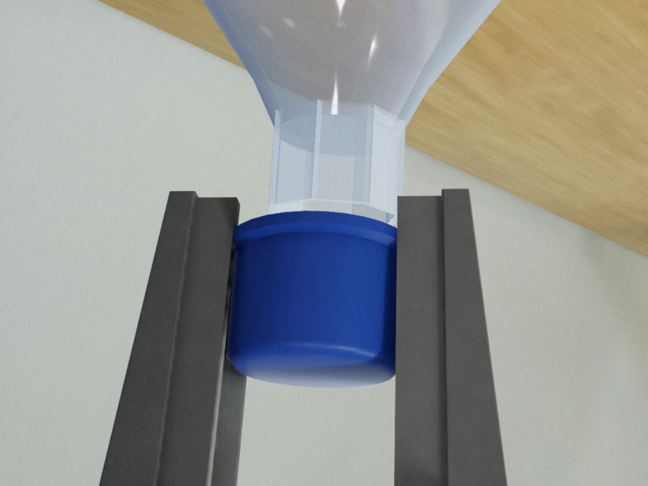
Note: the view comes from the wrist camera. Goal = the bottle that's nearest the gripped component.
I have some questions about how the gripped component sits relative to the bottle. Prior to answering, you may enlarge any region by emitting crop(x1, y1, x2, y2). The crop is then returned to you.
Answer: crop(150, 100, 500, 450)
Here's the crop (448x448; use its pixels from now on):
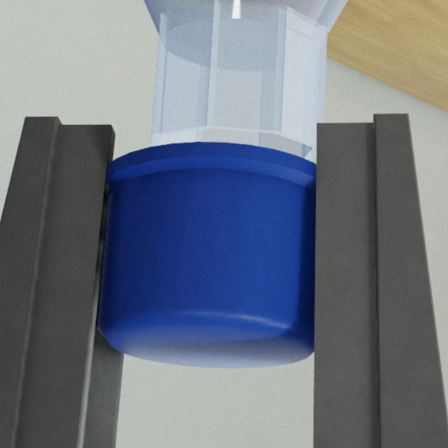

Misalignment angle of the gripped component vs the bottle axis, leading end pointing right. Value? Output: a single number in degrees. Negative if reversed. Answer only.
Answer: -1

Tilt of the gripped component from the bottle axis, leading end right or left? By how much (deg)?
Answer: left, 1°

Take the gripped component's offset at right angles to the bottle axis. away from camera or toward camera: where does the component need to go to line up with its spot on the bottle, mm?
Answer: away from camera, 12 mm

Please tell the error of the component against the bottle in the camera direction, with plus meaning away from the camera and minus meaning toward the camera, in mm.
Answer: -12 mm

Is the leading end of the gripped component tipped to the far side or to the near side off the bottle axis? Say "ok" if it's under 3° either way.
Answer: far side

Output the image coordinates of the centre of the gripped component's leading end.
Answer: [218, 189]

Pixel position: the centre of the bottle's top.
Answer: [233, 149]

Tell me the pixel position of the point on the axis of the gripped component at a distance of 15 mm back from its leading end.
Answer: [213, 291]

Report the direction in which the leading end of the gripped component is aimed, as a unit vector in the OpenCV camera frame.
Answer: [0.04, -0.93, 0.36]

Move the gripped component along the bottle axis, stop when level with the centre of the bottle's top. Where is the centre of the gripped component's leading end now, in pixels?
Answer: [222, 129]
